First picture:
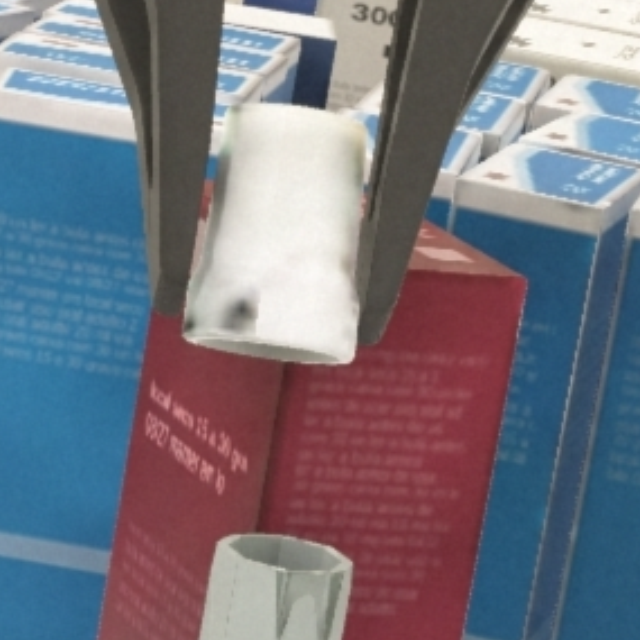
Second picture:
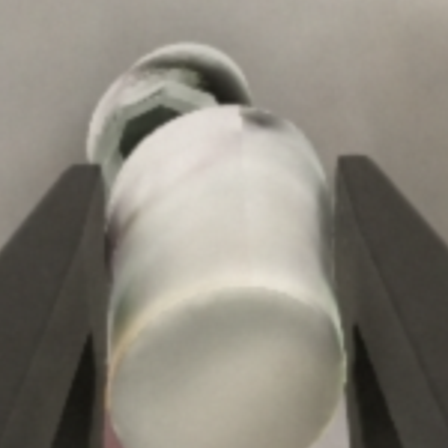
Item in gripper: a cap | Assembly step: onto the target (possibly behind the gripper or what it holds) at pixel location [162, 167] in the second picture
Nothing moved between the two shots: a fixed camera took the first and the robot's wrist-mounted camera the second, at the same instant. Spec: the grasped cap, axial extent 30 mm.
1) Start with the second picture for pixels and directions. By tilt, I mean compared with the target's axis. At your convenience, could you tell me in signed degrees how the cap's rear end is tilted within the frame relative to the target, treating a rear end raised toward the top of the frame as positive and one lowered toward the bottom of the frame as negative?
-18°
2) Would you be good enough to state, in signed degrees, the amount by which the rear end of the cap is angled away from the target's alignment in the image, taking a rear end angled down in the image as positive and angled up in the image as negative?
+18°
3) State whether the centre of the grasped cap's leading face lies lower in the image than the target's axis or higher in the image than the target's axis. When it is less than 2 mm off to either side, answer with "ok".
ok
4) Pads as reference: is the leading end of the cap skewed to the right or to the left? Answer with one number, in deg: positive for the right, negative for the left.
-1
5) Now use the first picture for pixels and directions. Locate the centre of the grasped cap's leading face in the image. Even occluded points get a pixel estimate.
[267, 351]
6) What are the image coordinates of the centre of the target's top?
[285, 553]
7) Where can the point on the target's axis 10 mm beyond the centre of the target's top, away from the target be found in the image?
[298, 477]
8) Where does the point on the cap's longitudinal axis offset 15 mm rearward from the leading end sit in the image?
[282, 231]
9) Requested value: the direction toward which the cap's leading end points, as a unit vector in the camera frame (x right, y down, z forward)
[-0.14, 0.99, -0.10]
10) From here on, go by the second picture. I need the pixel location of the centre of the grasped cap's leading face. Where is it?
[216, 202]
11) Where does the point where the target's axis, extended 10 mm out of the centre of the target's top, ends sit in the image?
[158, 179]
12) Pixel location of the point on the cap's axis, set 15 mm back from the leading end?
[221, 285]
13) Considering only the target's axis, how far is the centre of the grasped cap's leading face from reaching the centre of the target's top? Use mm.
25.3 mm
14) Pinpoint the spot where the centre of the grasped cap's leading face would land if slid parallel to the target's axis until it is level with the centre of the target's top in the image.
[216, 166]
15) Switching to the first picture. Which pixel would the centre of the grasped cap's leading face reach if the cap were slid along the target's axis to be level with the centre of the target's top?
[234, 545]
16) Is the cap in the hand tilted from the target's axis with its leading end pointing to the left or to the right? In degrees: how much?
Right, 2 deg
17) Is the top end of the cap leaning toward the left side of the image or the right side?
Left side
